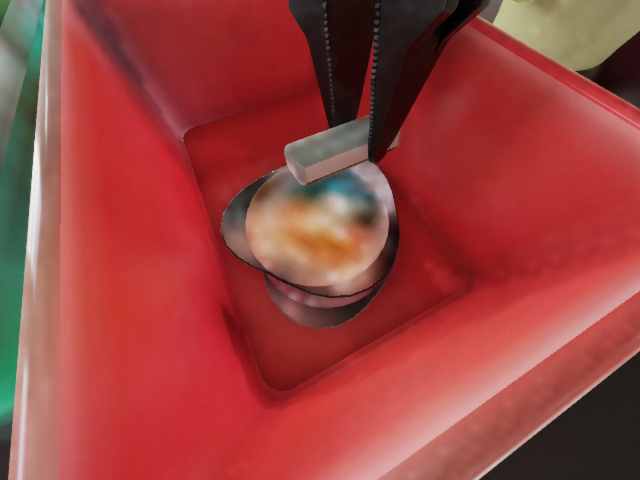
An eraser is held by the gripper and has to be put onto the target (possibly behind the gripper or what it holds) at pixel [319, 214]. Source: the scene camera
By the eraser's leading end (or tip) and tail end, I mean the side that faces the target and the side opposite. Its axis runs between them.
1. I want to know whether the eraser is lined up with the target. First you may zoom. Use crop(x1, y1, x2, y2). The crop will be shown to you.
crop(230, 80, 440, 290)
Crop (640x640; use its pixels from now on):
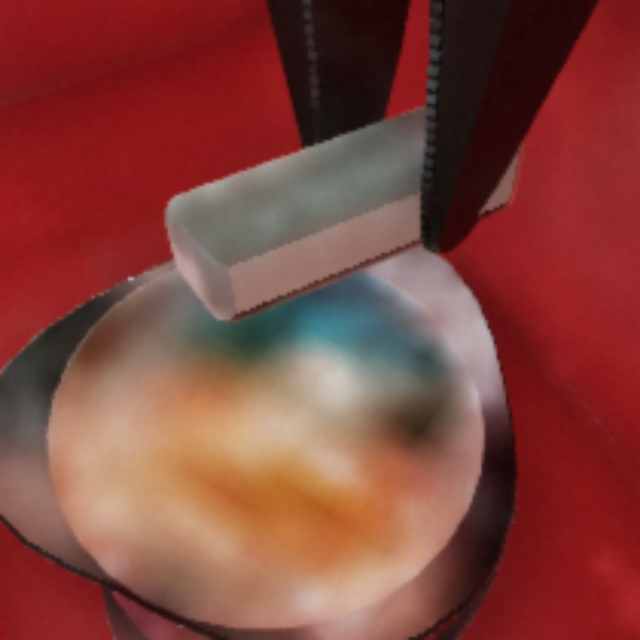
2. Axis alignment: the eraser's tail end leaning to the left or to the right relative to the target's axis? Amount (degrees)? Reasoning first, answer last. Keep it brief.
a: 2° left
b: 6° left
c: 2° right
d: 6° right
Leading end at (347, 244)
10 mm back along its center line: (345, 150)
If it were straight, that would be at (357, 164)
The difference has a component of 11.5 px to the left
At about 10.52 px/mm, that's 11.5 / 10.52 = 1.1 mm
Its tail end leans asin(1.1 / 10) = 6° that way, so its leading end points to the right
So: b
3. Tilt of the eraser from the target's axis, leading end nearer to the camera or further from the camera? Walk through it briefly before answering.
If it were straight, the eraser would be seen about 45° from end-on
It's seen about 57° from end-on
Its tail end leans 57 - 45 = 12° further from the camera, so its leading end points nearer to the camera
So: Nearer
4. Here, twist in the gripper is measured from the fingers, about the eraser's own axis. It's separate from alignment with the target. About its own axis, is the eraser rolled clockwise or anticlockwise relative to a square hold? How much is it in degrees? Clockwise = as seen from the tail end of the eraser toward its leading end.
18° clockwise
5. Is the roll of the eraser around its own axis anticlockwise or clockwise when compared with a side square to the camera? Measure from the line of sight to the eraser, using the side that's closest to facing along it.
Anticlockwise
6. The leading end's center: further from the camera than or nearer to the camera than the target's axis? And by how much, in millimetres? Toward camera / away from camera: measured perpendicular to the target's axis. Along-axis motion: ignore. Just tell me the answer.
12.1 mm further
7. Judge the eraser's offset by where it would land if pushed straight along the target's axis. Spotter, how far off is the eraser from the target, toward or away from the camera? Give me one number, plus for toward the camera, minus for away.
-12.1 mm
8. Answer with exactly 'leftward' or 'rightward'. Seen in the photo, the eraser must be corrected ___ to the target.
leftward
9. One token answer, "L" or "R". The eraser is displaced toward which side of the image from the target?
R
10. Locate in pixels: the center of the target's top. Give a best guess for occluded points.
(272, 408)
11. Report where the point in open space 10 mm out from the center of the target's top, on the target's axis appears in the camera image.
(271, 359)
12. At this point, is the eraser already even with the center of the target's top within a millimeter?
No
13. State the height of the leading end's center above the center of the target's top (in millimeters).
14.9
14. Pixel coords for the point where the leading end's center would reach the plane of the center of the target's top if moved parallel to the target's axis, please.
(337, 331)
